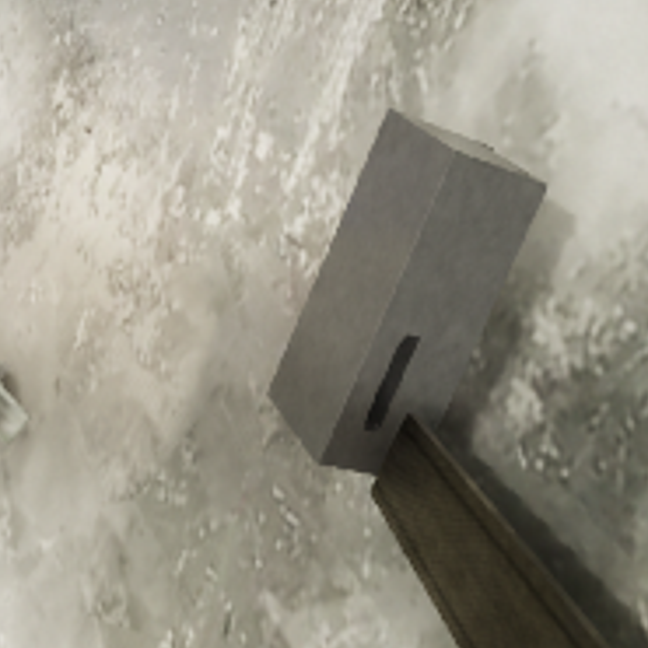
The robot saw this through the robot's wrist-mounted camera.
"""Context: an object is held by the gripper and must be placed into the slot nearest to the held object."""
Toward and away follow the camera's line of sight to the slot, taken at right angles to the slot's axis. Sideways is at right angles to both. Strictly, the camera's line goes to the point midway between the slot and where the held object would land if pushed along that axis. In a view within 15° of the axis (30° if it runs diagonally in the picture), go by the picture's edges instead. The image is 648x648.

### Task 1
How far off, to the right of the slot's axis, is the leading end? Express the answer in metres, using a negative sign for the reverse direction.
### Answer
-0.008
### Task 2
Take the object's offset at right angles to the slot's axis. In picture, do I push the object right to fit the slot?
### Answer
Yes
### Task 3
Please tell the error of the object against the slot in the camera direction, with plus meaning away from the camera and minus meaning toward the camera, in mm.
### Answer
+10 mm
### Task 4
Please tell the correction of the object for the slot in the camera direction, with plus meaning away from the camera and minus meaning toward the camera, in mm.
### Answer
-10 mm
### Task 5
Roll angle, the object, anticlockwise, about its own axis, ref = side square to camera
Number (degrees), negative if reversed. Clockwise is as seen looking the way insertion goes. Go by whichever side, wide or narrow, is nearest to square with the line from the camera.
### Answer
35.4
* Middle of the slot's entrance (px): [390, 383]
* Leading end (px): [392, 454]
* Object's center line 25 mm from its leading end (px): [445, 531]
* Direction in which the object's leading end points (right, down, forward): [-0.36, -0.39, 0.85]
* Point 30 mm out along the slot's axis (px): [465, 465]
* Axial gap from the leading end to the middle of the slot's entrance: 0.002 m
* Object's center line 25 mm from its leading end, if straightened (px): [453, 527]
